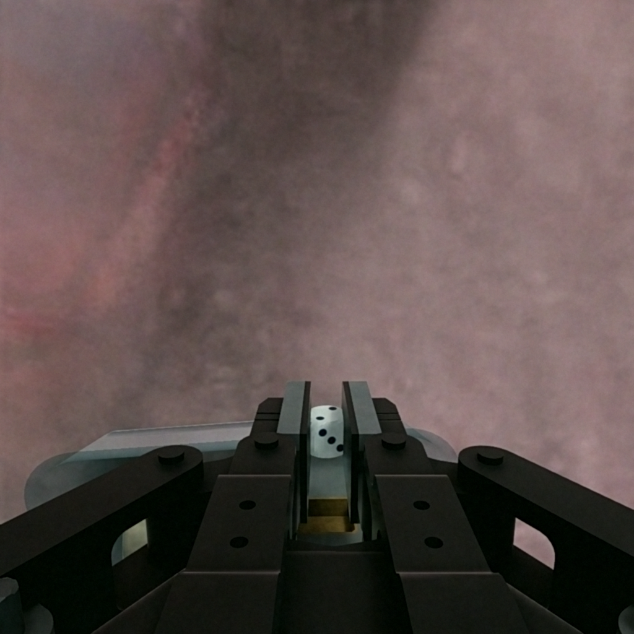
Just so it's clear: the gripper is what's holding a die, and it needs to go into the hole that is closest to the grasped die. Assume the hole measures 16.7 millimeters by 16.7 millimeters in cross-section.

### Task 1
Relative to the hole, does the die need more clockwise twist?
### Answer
Yes.
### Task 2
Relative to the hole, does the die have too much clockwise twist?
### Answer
No.
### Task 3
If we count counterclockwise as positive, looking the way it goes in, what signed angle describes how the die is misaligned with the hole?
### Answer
12°
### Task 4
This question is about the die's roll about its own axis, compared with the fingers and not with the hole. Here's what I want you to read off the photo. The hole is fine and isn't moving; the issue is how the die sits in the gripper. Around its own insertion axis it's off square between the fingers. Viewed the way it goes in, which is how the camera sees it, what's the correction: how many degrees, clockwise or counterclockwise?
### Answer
14 degrees clockwise
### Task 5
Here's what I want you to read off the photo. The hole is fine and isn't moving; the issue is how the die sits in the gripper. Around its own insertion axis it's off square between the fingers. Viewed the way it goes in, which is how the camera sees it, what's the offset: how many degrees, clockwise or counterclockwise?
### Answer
14 degrees counterclockwise
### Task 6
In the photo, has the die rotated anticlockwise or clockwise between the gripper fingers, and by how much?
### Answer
It has rotated 14° anticlockwise between the fingers.
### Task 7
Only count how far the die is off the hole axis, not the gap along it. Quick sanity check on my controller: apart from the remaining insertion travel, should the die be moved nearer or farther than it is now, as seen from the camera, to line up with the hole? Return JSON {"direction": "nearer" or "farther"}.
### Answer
{"direction": "farther"}
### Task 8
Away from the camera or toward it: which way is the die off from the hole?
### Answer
toward
